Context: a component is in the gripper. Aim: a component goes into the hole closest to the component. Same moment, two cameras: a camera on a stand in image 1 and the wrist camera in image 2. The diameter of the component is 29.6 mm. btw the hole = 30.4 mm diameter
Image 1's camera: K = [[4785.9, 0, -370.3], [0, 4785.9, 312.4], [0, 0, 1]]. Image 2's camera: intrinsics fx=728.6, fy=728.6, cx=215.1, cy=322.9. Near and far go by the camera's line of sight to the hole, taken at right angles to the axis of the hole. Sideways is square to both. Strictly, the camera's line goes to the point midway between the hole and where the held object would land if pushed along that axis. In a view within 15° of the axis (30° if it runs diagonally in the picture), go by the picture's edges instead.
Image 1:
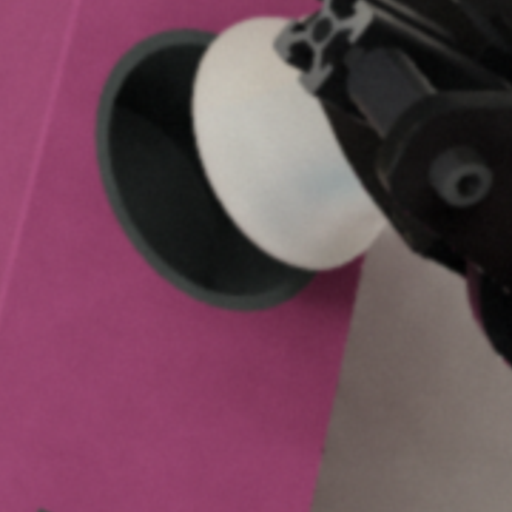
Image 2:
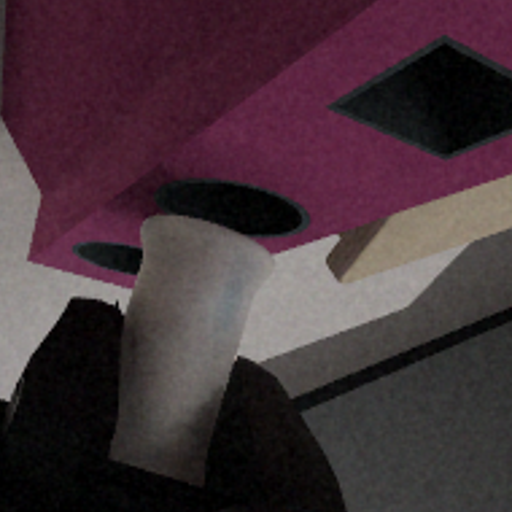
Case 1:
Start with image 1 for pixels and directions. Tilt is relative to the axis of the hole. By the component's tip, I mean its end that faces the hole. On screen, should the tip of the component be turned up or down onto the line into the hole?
down

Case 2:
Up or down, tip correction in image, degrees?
Down 3°

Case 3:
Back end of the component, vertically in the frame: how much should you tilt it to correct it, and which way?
3°, up

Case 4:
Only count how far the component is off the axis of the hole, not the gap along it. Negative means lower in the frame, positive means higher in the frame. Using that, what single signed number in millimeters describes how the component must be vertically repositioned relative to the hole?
+1.3 mm

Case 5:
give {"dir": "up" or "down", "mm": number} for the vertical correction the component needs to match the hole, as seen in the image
{"dir": "up", "mm": 1.3}

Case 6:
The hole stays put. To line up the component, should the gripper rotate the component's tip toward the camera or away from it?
Rotate the tip 7° away from the camera.

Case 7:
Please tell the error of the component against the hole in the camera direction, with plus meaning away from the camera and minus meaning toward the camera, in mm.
+3.3 mm

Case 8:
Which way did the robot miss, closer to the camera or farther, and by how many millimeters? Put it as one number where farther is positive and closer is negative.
+3.3 mm

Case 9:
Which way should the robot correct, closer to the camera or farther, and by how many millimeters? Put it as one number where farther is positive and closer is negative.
-3.3 mm
